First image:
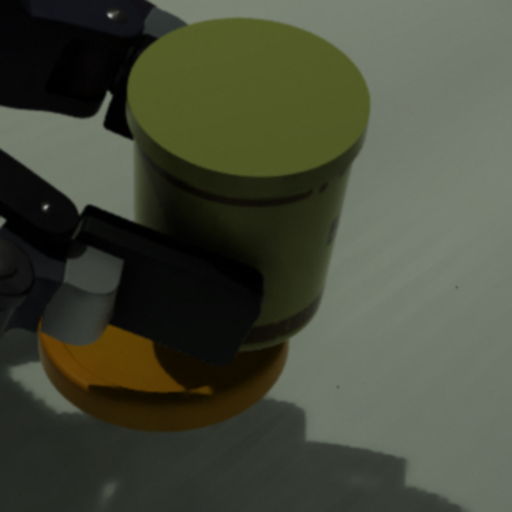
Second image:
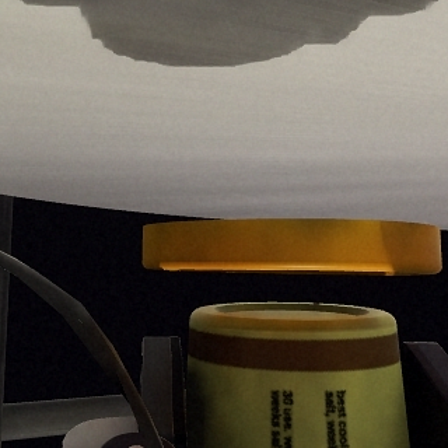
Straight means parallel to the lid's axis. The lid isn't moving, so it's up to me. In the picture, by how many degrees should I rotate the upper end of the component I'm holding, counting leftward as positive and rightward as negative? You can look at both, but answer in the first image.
4°
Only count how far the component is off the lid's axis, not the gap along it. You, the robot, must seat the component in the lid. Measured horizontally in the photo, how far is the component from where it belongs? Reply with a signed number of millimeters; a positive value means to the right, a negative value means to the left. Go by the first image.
+12.9 mm
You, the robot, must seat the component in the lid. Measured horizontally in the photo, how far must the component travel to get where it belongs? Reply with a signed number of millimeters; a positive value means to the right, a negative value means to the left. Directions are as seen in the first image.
-12.9 mm
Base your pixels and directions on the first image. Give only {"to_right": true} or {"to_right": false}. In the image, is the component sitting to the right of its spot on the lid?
{"to_right": true}
